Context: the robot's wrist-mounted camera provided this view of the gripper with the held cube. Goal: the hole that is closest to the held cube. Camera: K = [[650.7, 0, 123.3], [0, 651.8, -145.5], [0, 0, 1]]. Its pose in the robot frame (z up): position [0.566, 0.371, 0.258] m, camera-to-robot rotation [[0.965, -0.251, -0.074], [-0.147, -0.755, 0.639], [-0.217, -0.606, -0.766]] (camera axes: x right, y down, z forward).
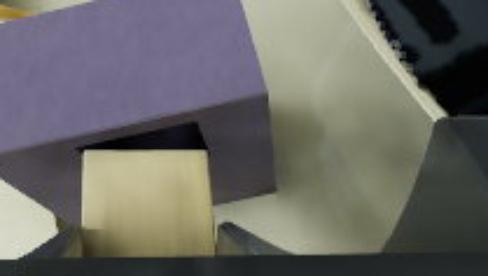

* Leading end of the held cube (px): (144, 171)
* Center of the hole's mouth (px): (147, 151)
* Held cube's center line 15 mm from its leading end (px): (145, 239)
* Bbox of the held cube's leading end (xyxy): [83, 149, 208, 191]
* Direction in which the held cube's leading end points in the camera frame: [0.00, -0.72, 0.69]
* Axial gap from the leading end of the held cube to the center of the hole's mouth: 0.0050 m
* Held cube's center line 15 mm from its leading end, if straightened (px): (155, 239)
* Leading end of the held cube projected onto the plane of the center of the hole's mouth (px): (141, 150)
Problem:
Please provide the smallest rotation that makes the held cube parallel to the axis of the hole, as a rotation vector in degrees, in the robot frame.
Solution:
[5, 0, 7]
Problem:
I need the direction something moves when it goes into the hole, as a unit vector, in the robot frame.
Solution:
[0.00, 1.00, 0.00]
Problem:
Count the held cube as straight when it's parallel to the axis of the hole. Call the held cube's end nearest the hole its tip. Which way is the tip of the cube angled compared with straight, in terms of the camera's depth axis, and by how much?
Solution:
Away from the camera, 4°
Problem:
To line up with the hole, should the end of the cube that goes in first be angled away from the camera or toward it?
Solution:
toward
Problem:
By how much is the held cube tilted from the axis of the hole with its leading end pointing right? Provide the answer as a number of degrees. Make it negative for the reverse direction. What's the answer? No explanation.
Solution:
8
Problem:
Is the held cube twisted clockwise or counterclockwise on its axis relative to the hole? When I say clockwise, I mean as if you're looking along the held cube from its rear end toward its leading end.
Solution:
Clockwise
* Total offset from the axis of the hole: 0.0023 m
